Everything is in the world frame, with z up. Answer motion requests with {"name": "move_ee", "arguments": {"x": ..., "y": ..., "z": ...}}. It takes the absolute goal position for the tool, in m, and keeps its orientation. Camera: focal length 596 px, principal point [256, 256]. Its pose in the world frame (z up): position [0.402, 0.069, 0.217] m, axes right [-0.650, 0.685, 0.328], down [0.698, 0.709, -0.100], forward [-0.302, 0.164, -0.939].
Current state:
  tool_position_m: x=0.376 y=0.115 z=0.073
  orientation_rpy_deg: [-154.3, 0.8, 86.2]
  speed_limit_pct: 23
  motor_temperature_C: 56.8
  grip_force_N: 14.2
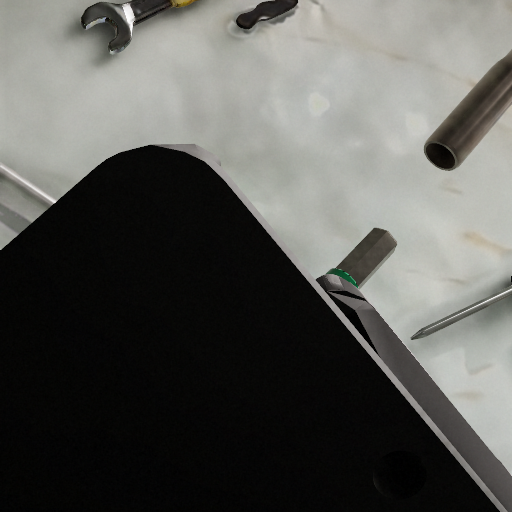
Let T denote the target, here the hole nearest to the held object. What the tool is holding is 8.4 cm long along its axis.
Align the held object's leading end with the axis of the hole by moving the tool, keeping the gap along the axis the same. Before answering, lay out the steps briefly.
Now at x=0.376 y=0.115 z=0.073
Move by x=0.000 y=-0.004 z=0.000
x: 0.376 + 0.000 = 0.376
y: 0.115 - 0.004 = 0.111
z: 0.073 + 0.000 = 0.073
So: {"name": "move_ee", "arguments": {"x": 0.376, "y": 0.111, "z": 0.073}}
